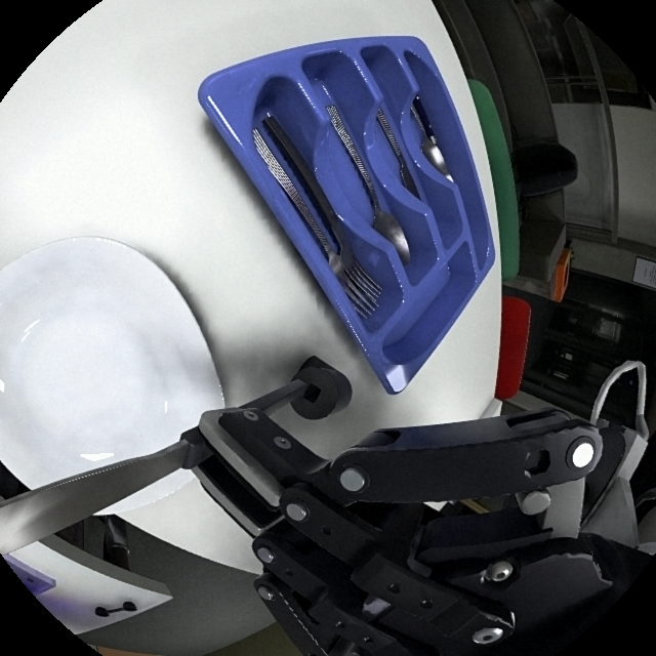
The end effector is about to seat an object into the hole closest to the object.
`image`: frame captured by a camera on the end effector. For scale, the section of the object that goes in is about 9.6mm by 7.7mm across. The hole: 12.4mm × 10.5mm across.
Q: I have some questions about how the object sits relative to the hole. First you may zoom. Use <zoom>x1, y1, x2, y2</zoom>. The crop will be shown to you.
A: <zoom>230, 340, 340, 450</zoom>
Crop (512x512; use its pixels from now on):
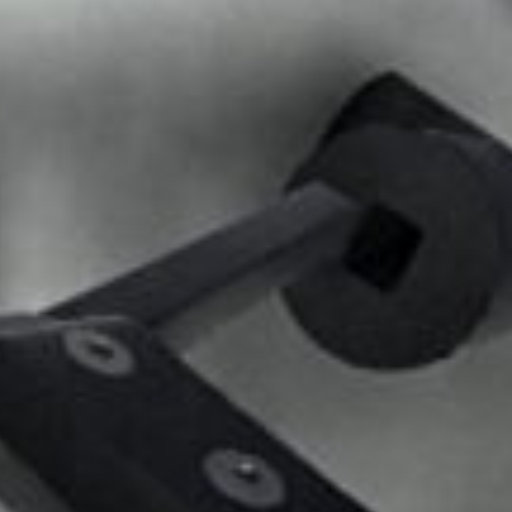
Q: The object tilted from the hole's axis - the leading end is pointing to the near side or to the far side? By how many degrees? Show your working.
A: Leading end at [325, 217]
50 mm back along its center line: [178, 304]
If it were straight, that would be at [147, 216]
The difference has a component of 22.8 px to the near side
At about 7.76 px/mm, that's 22.8 / 7.76 = 2.9 mm
Its rear end leans asin(2.9 / 50) = 3° that way, so its leading end points to the far side
So: far side, 3°
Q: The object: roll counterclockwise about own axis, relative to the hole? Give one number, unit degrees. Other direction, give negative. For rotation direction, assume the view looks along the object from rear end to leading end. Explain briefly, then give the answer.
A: Across its leading end, its midline runs from [303, 204] to [347, 229]
Matched to the hole, that would run from [303, 204] to [347, 229]
So it's rolled about 0°
So: 0
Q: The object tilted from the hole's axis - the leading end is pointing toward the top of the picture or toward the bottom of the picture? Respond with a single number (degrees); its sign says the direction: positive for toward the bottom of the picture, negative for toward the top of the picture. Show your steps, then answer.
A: Leading end at [325, 217]
50 mm back along its center line: [178, 304]
If it were straight, that would be at [147, 216]
The difference has a component of 88.0 px toward the bottom of the picture
At about 9.1 px/mm, that's 88.0 / 9.1 = 9.7 mm
Its rear end leans asin(9.7 / 50) = 11° that way, so its leading end points toward the top of the picture
So: -11
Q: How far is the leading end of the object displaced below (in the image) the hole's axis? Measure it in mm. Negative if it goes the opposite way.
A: -5.1
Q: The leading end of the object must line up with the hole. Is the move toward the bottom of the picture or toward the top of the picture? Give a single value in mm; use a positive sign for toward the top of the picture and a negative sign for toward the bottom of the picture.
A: -5.1
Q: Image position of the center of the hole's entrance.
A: [382, 248]
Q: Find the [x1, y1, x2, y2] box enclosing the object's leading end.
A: [291, 178, 360, 255]
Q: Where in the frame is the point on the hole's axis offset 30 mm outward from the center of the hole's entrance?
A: [305, 254]
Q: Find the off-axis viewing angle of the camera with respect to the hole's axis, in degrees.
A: 21°
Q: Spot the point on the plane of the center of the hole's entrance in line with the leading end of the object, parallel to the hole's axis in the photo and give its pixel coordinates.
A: [372, 216]
